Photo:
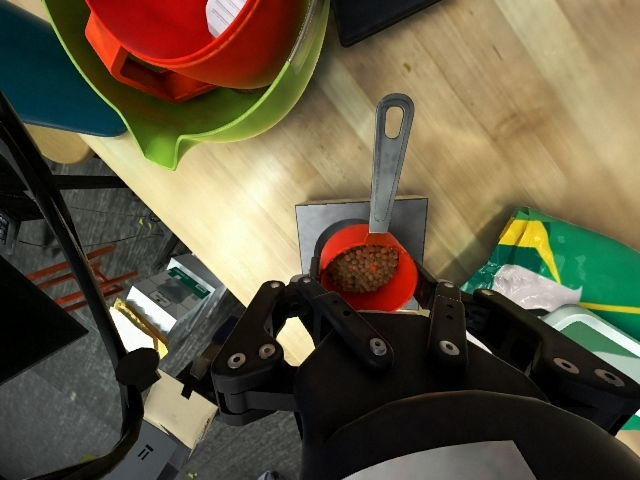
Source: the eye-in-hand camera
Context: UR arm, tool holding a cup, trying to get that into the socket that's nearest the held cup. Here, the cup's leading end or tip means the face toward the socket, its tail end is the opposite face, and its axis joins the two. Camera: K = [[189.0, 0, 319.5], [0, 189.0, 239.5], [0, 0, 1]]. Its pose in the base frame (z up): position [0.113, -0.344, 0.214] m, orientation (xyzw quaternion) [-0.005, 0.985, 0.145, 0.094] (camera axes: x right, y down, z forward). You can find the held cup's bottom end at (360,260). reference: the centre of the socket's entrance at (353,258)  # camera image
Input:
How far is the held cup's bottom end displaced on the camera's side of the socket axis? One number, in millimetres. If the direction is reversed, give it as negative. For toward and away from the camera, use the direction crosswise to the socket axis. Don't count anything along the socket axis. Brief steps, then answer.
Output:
Leading end at (360,260), socket at (353,258)
Gap along the axis ≈ 10.8 mm
Pushed straight in, it lands at (359,256)
Its miss has a component of 2.4 px toward the camera
Scale that way ≈ 0.97 px/mm
Offset = 2.4 / 0.97 = 2.5 mm
Answer: +2.5
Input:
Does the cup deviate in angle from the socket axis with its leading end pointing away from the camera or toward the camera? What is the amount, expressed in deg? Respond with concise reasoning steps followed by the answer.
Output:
If it were straight, the cup would be seen about 23° from end-on
It's seen about 34° from end-on
Its tail end leans 34 - 23 = 11° away from the camera, so its leading end points toward the camera
Answer: toward, 11°
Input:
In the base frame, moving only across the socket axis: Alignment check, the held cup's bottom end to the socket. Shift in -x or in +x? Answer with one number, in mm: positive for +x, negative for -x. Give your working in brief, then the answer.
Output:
Move right ≈ -6.1 mm, along [-1.00, -0.03, 0.00]
Move away from the camera ≈ 2.5 mm, along [-0.03, 1.00, 0.00]
x: -6.1 × -1.0 + 2.5 × -0.03 = 6.0 mm
Answer: +6.0
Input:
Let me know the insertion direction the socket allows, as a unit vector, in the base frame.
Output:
[0.00, 0.00, -1.00]
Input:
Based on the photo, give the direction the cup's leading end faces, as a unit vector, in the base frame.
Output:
[0.16, -0.17, -0.97]
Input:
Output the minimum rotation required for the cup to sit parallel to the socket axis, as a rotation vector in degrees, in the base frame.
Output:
[10, 9, 0]
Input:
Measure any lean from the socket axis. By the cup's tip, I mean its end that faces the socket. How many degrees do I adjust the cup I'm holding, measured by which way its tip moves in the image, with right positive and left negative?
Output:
9°
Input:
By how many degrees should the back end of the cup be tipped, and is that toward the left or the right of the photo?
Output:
9°, toward the left.
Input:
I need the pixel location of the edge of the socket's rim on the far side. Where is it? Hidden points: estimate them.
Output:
(353,294)
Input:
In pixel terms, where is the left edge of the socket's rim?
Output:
(313,257)
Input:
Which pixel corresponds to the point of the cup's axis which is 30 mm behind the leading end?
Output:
(366,282)
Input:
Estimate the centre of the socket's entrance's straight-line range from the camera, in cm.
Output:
18.7 cm
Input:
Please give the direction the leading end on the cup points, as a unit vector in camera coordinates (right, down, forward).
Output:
[0.02, -0.45, 0.90]
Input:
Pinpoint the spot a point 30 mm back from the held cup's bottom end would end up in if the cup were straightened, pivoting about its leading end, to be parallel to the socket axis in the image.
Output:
(360,276)
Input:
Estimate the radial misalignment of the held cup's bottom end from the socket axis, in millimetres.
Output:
6.6 mm
